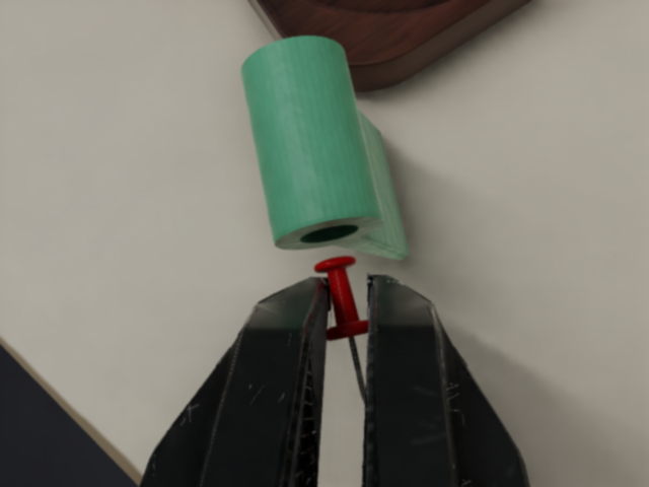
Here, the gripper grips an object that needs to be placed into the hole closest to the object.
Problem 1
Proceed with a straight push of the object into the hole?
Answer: Not yet. Tilt the object's rear end 4° to the near side, pivoting on its leading end. Shift the object 2.3 mm to the near side. Then guide it straight in.

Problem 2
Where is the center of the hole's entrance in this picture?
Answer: (329, 234)

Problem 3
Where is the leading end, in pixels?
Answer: (333, 258)

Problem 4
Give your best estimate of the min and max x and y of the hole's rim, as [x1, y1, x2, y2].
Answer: [299, 225, 358, 243]

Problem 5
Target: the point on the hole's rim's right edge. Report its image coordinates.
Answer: (358, 228)

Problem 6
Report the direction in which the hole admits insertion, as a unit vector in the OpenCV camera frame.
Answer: [-0.20, -0.96, 0.21]

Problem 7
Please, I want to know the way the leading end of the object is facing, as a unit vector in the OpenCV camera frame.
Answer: [-0.21, -0.97, 0.15]

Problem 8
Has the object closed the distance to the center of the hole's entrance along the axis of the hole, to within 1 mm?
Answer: No

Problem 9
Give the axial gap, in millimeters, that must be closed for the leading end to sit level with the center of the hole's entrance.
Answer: 3.4 mm

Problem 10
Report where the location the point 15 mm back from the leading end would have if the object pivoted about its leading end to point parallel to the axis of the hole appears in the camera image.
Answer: (353, 350)

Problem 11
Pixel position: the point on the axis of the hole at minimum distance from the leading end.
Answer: (333, 255)

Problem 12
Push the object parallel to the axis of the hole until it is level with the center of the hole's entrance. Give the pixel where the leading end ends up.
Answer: (329, 237)
